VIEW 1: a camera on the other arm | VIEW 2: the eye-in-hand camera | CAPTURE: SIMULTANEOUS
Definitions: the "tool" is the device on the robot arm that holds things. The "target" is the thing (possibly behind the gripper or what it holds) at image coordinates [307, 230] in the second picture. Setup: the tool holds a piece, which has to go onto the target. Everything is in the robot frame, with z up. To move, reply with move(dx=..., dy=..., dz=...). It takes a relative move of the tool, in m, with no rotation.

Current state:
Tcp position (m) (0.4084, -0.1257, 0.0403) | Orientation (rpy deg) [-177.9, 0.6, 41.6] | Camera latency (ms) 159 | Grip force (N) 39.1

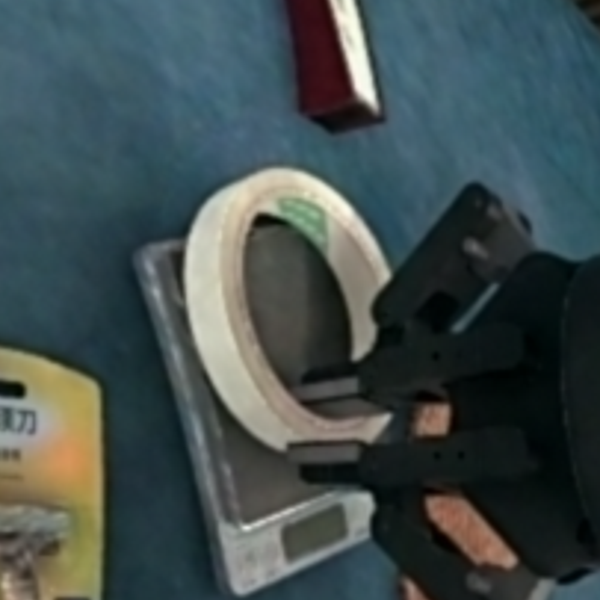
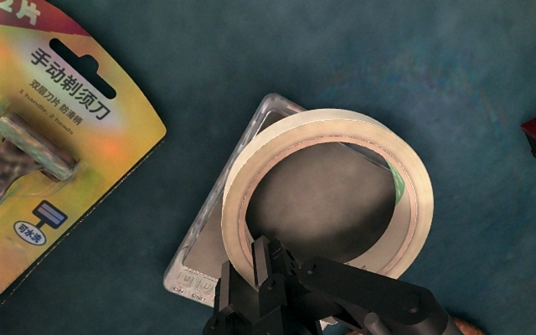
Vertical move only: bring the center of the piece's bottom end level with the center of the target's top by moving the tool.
move(dx=0.0000, dy=0.0000, dz=-0.0052)
